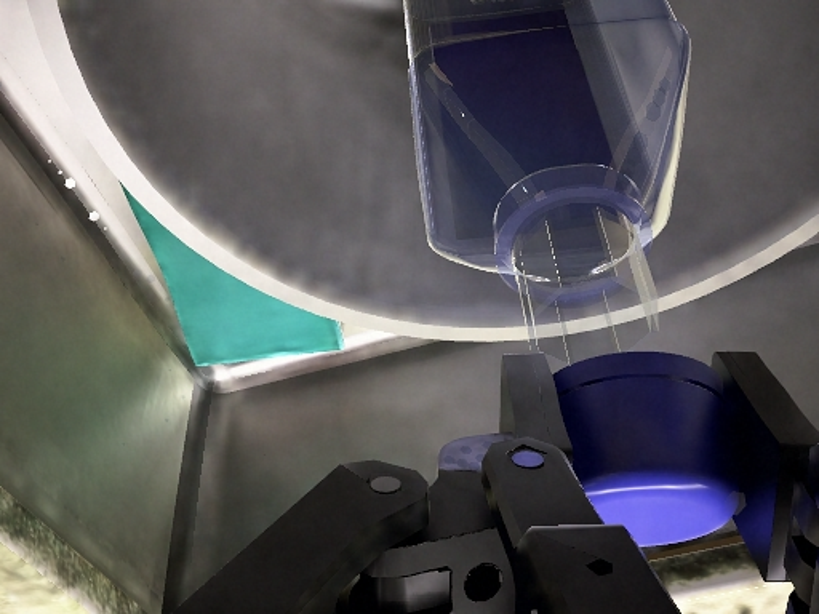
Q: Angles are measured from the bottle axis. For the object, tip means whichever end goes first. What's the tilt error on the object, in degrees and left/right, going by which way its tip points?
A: 8° right
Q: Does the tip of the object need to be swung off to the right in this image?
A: No.
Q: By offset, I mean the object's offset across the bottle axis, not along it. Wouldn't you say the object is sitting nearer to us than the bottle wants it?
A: Yes
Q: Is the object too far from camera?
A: No
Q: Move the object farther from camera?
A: Yes
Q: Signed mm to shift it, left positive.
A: 2.9 mm
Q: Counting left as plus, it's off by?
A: -2.9 mm
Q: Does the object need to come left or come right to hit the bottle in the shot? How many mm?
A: Left, 2.9 mm
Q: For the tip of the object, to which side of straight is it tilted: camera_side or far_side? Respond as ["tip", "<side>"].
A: ["tip", "camera_side"]
